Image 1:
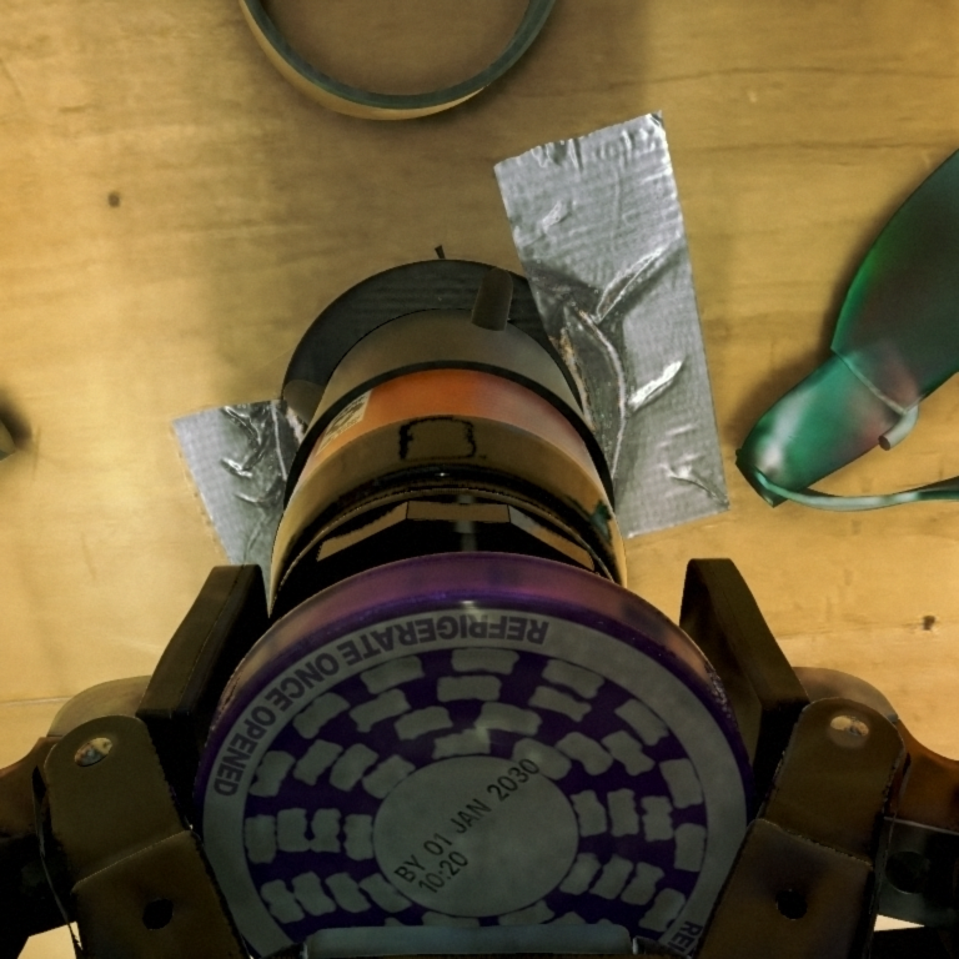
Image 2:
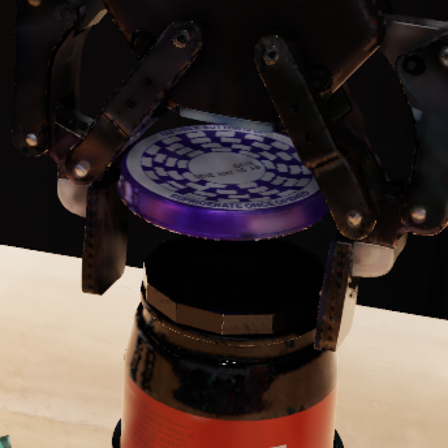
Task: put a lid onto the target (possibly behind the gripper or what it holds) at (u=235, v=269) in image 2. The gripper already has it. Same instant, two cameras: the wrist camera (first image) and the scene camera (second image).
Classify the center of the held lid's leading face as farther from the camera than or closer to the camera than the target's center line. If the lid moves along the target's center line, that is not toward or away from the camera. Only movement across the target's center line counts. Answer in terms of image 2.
closer

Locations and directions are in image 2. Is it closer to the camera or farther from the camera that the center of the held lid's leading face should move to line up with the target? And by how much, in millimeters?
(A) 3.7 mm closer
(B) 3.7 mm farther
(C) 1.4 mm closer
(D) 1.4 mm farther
B

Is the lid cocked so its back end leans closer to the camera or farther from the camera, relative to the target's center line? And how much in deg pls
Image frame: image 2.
closer, 1.2°
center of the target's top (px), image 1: (450,685)
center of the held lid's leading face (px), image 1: (475,791)
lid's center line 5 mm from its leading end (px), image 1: (475,820)
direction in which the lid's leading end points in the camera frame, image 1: [-0.01, -0.34, 0.94]
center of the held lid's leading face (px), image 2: (225,191)
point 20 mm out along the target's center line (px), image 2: (238,214)
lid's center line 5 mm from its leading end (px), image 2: (226,176)
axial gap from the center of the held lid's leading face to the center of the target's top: 29.4 mm
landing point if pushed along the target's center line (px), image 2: (220,274)
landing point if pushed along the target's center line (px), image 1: (470,658)

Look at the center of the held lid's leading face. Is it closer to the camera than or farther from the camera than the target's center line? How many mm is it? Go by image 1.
closer, 5.0 mm

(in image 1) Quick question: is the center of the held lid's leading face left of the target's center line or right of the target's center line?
right

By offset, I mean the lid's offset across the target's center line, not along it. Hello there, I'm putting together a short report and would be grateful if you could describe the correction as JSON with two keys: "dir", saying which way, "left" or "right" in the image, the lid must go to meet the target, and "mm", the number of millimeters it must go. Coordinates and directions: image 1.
{"dir": "left", "mm": 3.2}
